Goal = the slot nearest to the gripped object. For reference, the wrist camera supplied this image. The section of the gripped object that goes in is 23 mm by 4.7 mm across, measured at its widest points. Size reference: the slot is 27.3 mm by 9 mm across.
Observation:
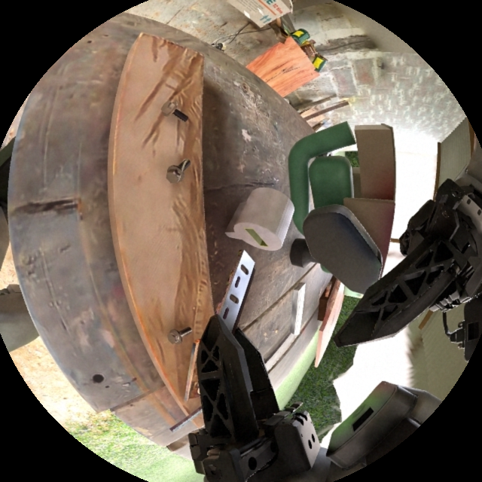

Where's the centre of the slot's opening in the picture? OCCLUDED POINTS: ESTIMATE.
(257, 237)
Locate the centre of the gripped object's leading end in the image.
(248, 257)
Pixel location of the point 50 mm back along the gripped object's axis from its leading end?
(228, 314)
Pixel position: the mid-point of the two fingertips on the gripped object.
(224, 322)
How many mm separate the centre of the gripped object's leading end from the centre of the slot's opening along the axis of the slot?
19.6 mm
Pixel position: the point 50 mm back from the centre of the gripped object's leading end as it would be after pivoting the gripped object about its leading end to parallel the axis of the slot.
(223, 313)
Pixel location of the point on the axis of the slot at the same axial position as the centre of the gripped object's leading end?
(248, 257)
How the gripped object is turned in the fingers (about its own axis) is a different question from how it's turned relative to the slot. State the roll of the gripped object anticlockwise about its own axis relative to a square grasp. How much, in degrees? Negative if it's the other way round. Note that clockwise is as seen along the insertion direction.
1
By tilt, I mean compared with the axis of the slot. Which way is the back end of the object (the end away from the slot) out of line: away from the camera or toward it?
Toward it
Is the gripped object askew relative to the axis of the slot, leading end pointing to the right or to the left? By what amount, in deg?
Left, 4°
